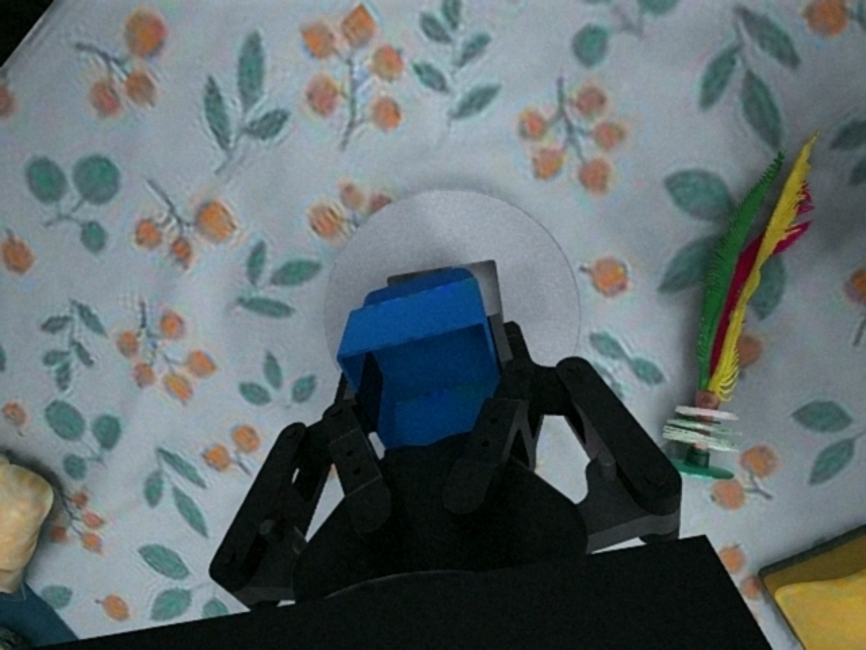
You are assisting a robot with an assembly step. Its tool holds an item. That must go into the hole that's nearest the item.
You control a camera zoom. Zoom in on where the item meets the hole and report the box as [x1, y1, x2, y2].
[290, 220, 530, 460]
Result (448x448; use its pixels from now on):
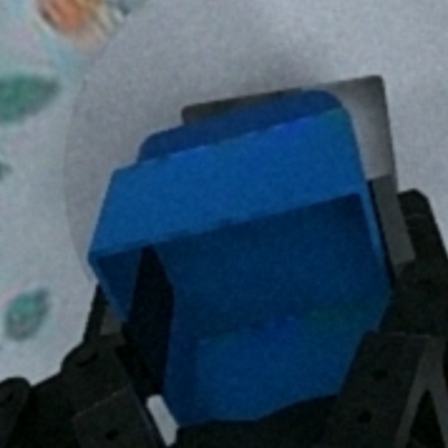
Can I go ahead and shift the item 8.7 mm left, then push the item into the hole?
No. That move goes the wrong way. Tilt the item's rear end 6 deg left and 22 deg up in the image, pivoting on its leading end. Turn it 6 deg clockwise, as seen from its rear end. Move the item 8.7 mm right. Then slide it straight in.
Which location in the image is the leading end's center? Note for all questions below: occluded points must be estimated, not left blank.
[262, 199]
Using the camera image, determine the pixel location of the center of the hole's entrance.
[295, 191]
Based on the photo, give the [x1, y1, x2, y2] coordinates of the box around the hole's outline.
[179, 73, 411, 300]
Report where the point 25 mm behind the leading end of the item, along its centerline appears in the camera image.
[263, 251]
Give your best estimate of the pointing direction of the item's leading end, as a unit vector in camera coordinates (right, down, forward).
[-0.02, -0.53, 0.85]
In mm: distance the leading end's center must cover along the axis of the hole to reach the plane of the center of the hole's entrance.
Unclear from nearly end-on: probably 1 to 26 mm. A side view would settle it.
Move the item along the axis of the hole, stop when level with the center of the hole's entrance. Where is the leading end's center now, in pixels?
[267, 190]
